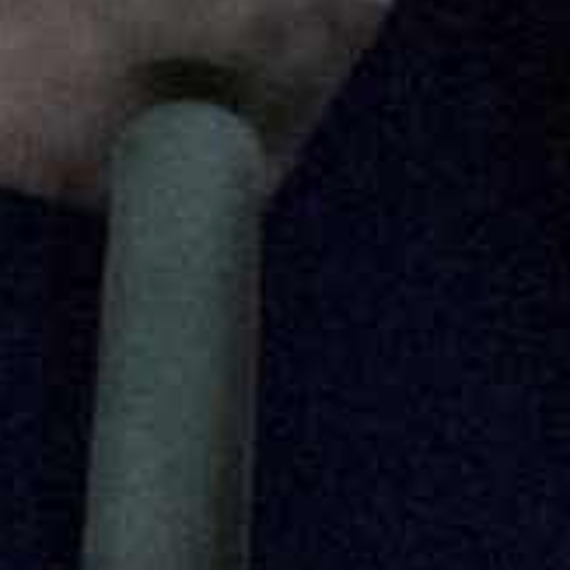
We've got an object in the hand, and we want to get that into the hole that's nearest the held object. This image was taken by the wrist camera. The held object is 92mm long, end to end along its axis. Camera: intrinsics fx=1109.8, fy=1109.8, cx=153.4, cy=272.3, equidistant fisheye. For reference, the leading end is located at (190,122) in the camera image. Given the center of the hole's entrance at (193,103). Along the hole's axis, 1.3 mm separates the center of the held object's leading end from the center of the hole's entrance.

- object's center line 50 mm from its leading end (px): (164,528)
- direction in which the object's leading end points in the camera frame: [0.07, -0.94, 0.34]
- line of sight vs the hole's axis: 54.6°
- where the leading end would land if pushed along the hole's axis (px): (192,113)

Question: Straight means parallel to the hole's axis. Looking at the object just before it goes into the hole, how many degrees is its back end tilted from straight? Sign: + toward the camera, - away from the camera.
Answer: -6.4°

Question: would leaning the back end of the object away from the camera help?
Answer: no

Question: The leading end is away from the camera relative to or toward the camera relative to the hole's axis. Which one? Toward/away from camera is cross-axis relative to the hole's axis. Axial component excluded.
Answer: away

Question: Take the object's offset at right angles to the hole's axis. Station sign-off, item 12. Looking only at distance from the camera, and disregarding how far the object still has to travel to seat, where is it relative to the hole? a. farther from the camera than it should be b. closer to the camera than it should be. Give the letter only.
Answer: a

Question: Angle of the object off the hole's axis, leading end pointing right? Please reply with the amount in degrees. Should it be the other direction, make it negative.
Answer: -6.7

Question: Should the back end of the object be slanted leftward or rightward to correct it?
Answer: It should be slanted leftward.
